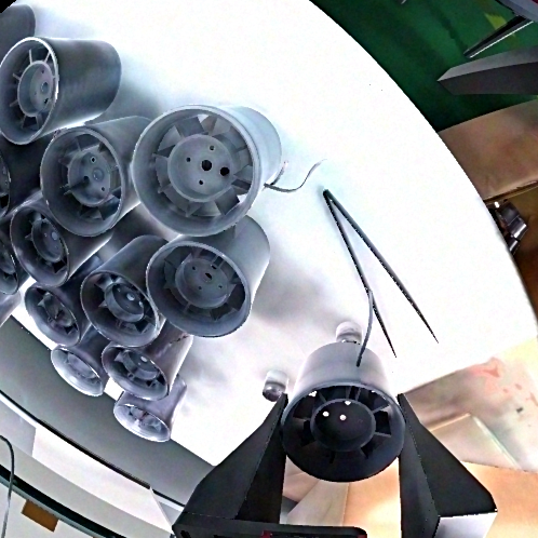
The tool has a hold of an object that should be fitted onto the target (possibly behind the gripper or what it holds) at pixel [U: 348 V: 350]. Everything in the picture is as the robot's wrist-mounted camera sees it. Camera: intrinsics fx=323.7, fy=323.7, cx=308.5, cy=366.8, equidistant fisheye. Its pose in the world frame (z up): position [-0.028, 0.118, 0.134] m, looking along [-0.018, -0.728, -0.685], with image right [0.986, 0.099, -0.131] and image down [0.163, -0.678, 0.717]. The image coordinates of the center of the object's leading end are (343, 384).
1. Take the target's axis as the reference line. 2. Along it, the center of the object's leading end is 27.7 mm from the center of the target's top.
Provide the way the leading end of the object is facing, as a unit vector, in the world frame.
[0.00, -0.36, -0.93]

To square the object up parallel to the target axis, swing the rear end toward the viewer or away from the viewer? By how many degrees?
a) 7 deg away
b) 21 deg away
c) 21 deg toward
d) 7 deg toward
b

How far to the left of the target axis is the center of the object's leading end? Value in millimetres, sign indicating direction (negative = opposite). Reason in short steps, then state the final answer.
Leading end at (343, 384), target at (348, 350)
Gap along the axis ≈ 27.7 mm
Pushed straight on, it lands at (345, 351)
Its miss has a component of 2.9 px to the left
Scale that way ≈ 1.58 px/mm
Offset = 2.9 / 1.58 = 1.8 mm
=> +1.8

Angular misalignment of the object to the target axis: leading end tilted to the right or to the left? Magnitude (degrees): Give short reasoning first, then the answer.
Leading end at (343, 384)
50 mm back along its center line: (342, 438)
If it were straight, that would be at (336, 462)
The difference has a component of 4.6 px to the right
At about 2.18 px/mm, that's 4.6 / 2.18 = 2.1 mm
Its rear end leans asin(2.1 / 50) = 2° that way, so its leading end points to the left
=> 2 deg left

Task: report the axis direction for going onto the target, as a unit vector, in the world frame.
[0.00, 0.00, -1.00]

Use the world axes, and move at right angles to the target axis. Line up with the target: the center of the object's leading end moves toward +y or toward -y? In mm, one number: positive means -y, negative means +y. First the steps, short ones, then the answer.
Move to the right ≈ 1.8 mm, along [0.99, 0.13, 0.00]
Move away from the viewer ≈ -0.6 mm, along [0.13, -0.99, 0.00]
y: 1.8 × 0.13 + -0.6 × -0.99 = 0.8 mm
=> -0.8

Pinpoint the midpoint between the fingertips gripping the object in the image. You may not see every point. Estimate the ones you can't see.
(343, 416)

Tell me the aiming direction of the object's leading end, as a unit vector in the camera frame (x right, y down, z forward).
[0.09, -0.43, 0.90]

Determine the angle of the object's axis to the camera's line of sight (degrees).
28

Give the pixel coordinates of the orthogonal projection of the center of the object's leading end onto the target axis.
(346, 383)
